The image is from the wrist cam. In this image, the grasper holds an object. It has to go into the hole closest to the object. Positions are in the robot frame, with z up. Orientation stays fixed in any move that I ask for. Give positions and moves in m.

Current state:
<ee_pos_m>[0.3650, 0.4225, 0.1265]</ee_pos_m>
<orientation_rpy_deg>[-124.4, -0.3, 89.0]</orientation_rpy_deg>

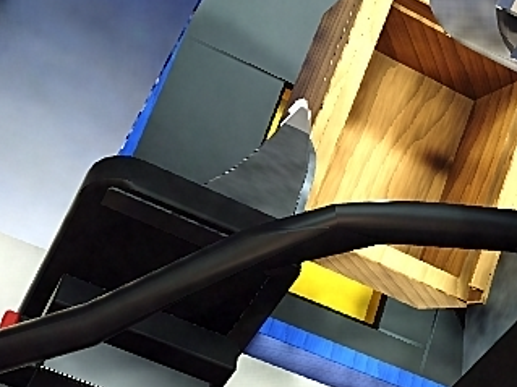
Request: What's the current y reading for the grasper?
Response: 0.4225 m

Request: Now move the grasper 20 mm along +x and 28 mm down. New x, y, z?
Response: [0.3850, 0.4225, 0.0985]
